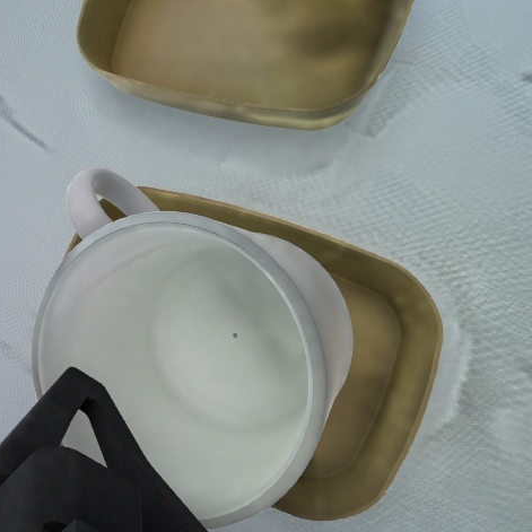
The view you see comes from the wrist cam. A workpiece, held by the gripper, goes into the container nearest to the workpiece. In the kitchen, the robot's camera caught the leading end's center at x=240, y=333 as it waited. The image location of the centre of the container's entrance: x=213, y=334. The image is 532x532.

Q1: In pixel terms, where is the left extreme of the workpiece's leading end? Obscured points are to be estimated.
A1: x=147, y=332
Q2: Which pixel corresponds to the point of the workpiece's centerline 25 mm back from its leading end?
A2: x=223, y=340
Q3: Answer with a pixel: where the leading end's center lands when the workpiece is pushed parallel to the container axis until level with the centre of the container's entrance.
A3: x=243, y=334
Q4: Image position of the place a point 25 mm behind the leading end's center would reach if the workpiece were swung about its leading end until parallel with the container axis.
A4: x=232, y=331
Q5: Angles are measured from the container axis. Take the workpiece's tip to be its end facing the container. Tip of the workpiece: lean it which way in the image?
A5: Left
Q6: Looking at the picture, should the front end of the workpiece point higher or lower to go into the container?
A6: lower
